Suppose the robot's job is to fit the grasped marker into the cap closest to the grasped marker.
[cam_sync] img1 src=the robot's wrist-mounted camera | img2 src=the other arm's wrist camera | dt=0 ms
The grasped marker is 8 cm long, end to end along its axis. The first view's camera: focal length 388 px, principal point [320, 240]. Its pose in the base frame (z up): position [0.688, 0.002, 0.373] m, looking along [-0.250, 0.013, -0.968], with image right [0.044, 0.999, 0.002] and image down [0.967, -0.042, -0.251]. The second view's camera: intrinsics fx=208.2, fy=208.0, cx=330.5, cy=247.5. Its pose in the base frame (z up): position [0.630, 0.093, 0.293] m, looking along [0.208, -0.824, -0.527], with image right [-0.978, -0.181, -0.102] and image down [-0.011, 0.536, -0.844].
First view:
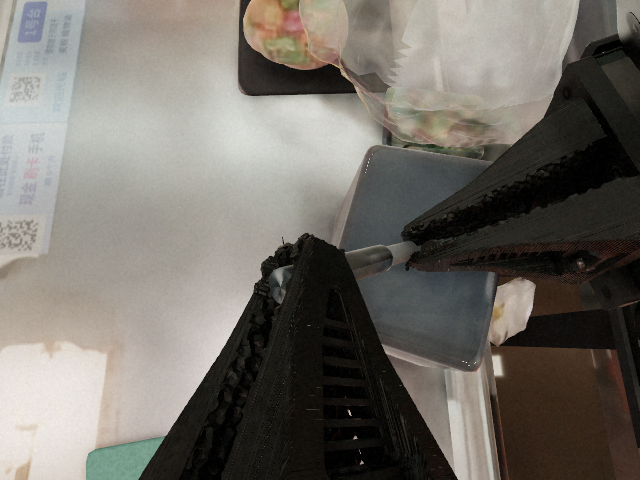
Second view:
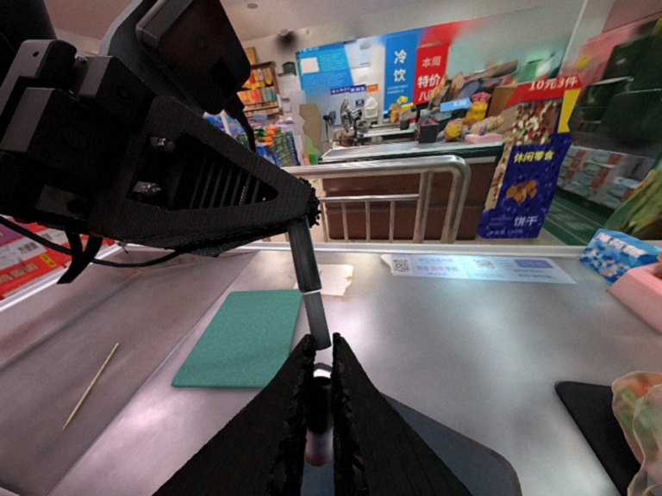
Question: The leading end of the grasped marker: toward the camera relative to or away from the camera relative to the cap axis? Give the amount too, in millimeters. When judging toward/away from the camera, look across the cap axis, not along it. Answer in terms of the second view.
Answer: away, 3.6 mm

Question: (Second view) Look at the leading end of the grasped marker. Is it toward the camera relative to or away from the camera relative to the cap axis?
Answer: away

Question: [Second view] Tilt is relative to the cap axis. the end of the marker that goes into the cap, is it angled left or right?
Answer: right

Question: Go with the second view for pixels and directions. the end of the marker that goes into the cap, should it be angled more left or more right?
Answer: left

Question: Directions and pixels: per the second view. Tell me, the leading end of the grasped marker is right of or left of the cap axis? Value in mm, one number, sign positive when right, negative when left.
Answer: +0.2

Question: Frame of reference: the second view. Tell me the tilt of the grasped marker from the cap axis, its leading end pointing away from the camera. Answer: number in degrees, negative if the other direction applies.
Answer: -1

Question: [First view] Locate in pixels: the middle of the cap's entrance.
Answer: [429, 250]

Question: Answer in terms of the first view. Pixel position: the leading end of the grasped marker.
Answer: [409, 250]

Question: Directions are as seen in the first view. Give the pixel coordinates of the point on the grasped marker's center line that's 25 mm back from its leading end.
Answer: [380, 258]

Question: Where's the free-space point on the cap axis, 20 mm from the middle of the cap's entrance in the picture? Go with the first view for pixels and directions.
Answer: [406, 244]

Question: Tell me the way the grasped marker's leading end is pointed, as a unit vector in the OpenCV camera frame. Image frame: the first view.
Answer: [0.62, -0.11, 0.78]

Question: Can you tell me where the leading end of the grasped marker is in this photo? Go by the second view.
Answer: [322, 347]

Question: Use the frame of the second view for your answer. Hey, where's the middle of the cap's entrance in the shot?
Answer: [321, 381]

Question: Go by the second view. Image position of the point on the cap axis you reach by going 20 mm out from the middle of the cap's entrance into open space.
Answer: [323, 328]

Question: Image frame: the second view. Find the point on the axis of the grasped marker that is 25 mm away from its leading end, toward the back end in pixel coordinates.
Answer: [310, 289]

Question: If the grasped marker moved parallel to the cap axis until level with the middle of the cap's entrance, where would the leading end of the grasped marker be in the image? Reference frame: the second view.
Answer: [321, 377]

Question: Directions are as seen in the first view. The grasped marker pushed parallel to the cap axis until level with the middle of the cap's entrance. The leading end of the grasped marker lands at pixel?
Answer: [422, 253]
